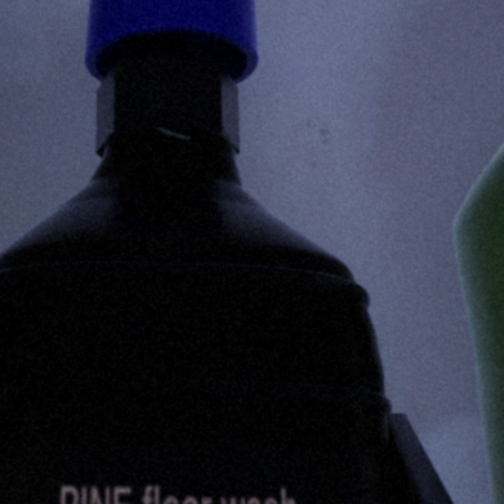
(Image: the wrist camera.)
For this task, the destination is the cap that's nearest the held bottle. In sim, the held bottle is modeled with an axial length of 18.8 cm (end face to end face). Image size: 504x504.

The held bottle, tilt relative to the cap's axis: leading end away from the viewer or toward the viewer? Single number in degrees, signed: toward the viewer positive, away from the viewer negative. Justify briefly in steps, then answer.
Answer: If it were straight, the held bottle would be seen about 68° from end-on
It's seen about 61° from end-on
Its back end leans 68 - 61 = 7° toward the viewer, so its leading end points away from the viewer
Answer: -7
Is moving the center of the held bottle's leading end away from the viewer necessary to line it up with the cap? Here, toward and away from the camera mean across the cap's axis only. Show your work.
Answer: Leading end at (167, 88), cap at (170, 65)
Gap along the axis ≈ 2.4 mm
Pushed straight in, it lands at (167, 76)
Its miss has a component of 11.2 px away from the viewer
Scale that way ≈ 2.07 px/mm
Offset = 11.2 / 2.07 = 5.4 mm
Answer: No
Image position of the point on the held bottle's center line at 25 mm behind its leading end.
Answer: (167, 209)
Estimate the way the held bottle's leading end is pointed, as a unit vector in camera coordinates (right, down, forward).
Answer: [0.01, -0.96, 0.27]
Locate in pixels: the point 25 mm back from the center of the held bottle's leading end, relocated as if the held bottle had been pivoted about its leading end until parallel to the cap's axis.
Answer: (166, 214)
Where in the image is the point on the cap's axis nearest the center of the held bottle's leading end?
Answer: (170, 77)
